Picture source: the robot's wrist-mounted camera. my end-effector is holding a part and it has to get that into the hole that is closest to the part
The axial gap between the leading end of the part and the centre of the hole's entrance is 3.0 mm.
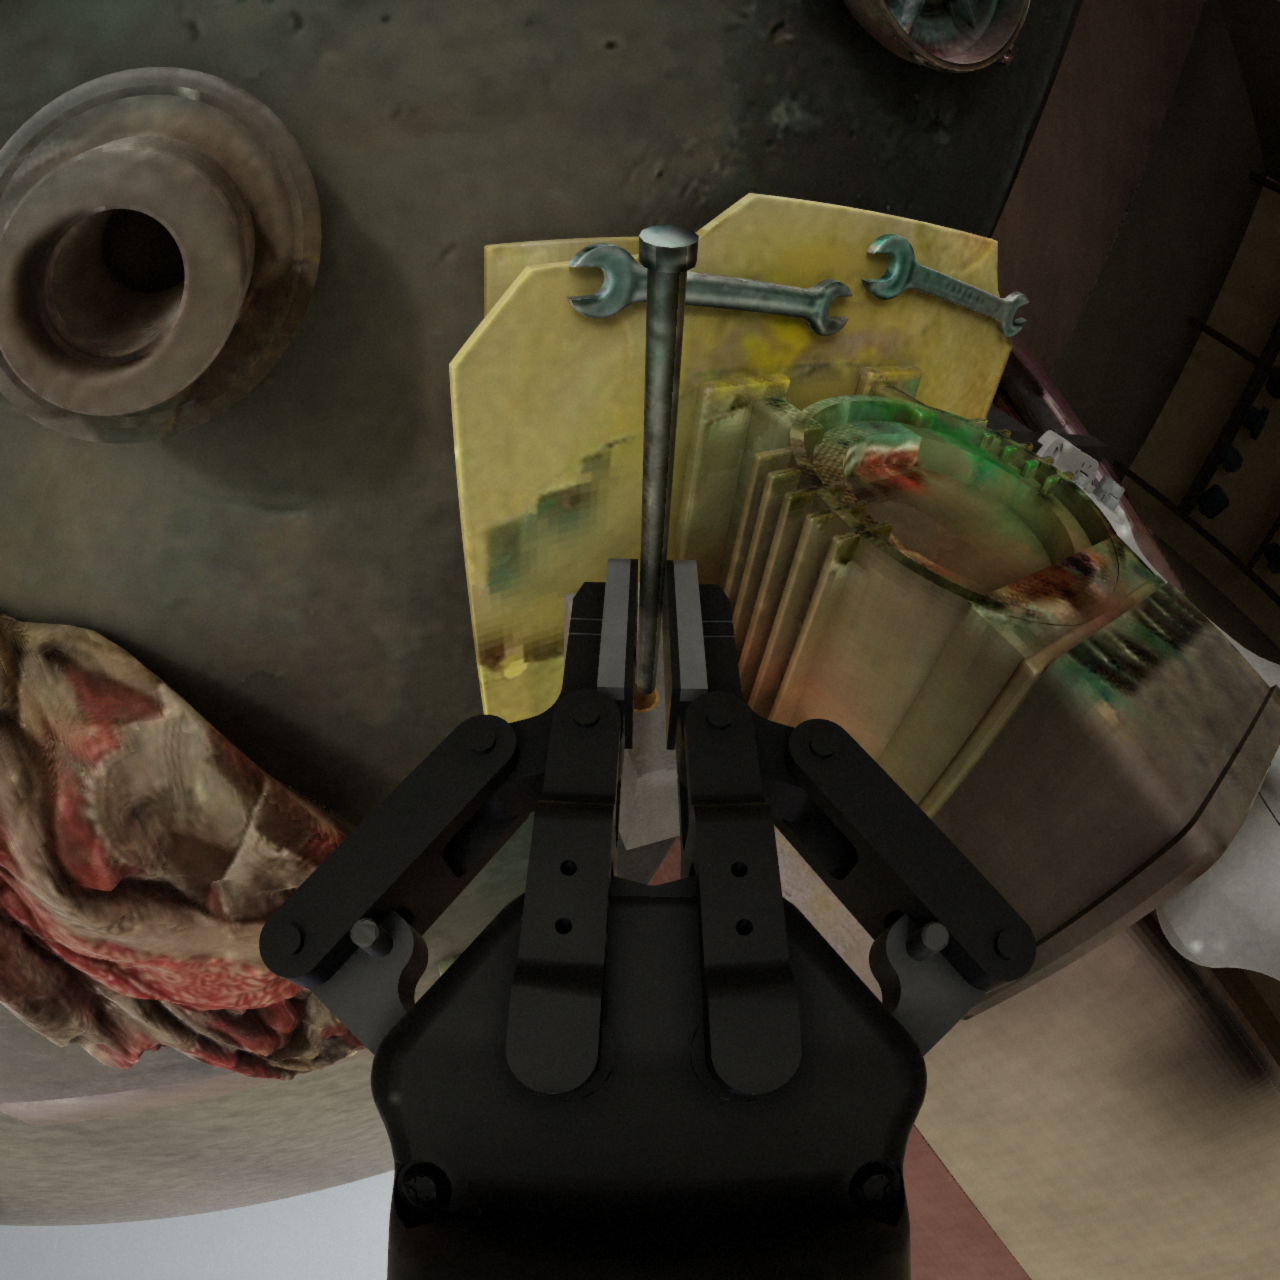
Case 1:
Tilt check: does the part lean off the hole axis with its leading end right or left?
Right
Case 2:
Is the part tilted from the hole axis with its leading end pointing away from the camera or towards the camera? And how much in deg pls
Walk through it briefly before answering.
Leading end at (646, 685)
50 mm back along its center line: (651, 588)
If it were straight, that would be at (664, 554)
The difference has a component of 31.4 px towards the camera
At about 2.63 px/mm, that's 31.4 / 2.63 = 11.9 mm
Its tail end leans asin(11.9 / 50) = 14° that way, so its leading end points away from the camera
Answer: Away, 14°
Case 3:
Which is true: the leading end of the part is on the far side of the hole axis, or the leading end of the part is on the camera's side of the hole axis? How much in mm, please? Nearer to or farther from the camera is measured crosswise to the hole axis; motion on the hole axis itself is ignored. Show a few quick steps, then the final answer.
Leading end at (646, 685), hole at (638, 696)
Gap along the axis ≈ 3.0 mm
Pushed straight in, it lands at (645, 692)
Its miss has a component of 4.7 px away from the camera
Scale that way ≈ 2.54 px/mm
Offset = 4.7 / 2.54 = 1.9 mm
Answer: Far side, 1.9 mm
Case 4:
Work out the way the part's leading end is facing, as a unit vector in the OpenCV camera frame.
[-0.02, 0.51, 0.86]
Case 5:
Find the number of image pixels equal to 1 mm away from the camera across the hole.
2.6
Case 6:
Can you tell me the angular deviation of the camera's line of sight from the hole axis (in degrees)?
40°
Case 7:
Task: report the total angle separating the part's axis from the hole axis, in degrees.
14°
